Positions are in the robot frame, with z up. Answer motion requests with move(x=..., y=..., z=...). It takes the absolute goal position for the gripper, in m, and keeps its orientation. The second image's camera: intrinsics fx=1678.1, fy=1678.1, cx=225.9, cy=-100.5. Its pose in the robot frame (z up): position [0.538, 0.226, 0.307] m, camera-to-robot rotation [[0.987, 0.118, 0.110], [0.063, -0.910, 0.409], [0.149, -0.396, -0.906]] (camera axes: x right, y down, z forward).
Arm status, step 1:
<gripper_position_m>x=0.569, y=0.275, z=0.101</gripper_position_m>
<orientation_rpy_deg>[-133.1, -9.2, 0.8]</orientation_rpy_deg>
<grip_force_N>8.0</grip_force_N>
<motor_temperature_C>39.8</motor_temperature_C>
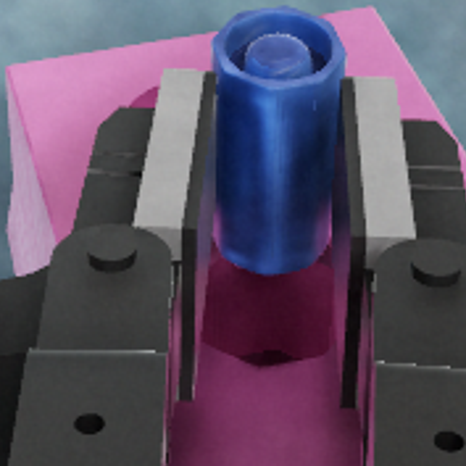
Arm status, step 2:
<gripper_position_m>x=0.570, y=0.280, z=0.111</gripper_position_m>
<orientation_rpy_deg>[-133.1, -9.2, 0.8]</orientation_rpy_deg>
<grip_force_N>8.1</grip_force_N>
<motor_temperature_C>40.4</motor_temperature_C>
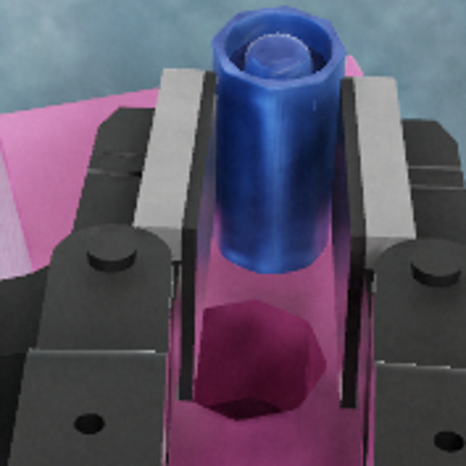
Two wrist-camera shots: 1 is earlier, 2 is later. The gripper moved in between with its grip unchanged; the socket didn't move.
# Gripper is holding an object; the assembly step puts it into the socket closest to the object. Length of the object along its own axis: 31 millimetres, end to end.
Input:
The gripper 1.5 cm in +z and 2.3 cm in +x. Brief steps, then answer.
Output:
Now at x=0.570, y=0.280, z=0.111
Move by x=0.023, y=0.000, z=0.015
x: 0.570 + 0.023 = 0.593
y: 0.280 + 0.000 = 0.280
z: 0.111 + 0.015 = 0.126
Answer: move(x=0.593, y=0.280, z=0.126)
